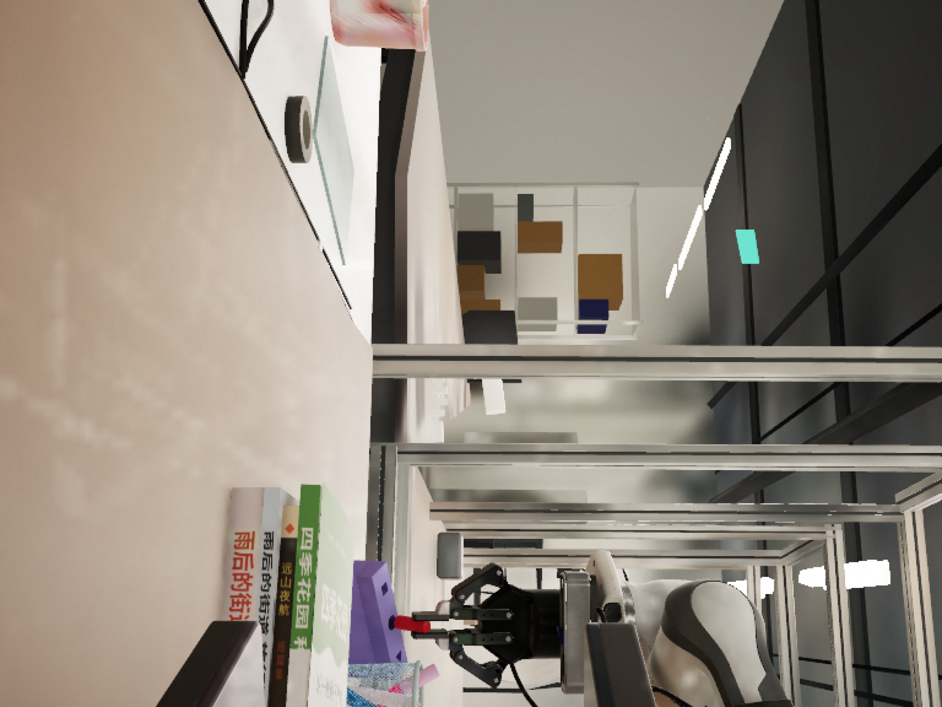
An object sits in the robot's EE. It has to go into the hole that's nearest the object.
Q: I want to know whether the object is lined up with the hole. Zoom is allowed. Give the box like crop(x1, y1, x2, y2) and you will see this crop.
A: crop(330, 530, 460, 660)
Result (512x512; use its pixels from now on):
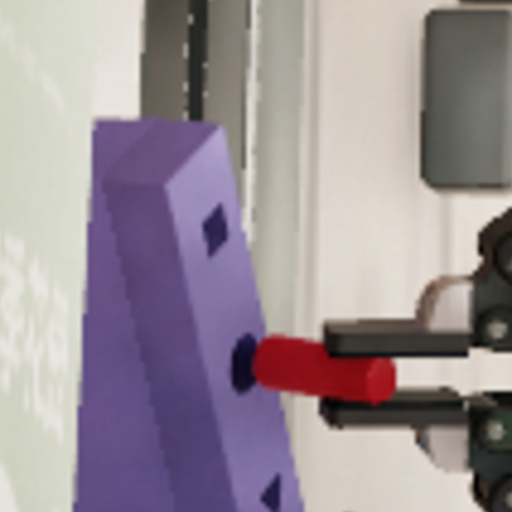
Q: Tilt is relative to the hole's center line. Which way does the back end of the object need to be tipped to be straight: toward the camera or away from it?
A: The back end needs to be tipped away from the camera.
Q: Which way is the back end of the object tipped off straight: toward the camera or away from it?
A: The back end is tipped toward the camera.
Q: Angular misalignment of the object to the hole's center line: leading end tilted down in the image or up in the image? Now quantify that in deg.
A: 1° up
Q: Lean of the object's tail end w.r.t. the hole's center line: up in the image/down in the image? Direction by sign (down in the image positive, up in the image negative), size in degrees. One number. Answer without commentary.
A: 1
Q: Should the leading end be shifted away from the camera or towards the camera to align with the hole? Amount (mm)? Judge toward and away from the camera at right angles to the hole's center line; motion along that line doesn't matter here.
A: Hard to tell from this view: probably between 6.0 mm towards and 6.0 mm away. I'd look again from closer, or from another side.
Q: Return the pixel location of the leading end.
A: (266, 361)
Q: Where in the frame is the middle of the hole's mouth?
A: (245, 364)
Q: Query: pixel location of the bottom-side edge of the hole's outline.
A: (240, 395)
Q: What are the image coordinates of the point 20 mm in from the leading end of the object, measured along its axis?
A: (325, 370)
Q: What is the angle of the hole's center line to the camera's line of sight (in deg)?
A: 60
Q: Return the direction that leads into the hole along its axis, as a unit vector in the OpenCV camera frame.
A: [-0.90, 0.00, 0.44]
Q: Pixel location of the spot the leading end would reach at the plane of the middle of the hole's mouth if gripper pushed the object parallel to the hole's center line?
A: (249, 359)
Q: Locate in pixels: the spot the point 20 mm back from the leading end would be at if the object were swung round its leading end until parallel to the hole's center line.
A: (329, 369)
